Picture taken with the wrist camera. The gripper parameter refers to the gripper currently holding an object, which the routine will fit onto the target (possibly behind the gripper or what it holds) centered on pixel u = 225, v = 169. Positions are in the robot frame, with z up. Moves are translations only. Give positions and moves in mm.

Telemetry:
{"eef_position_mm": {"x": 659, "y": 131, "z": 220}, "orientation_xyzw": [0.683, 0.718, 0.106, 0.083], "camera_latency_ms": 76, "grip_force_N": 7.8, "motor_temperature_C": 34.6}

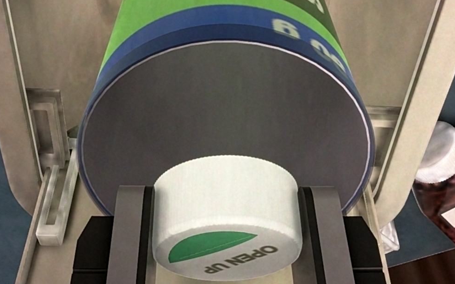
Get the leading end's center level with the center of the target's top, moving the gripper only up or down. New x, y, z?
{"x": 659, "y": 131, "z": 213}
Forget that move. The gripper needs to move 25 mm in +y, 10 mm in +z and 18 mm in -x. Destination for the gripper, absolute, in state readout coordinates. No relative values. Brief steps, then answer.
Now at {"x": 659, "y": 131, "z": 220}
Move by {"x": -18, "y": 25, "z": 10}
x: 659 - 18 = 641
y: 131 + 25 = 156
z: 220 + 10 = 230
Answer: {"x": 641, "y": 156, "z": 230}
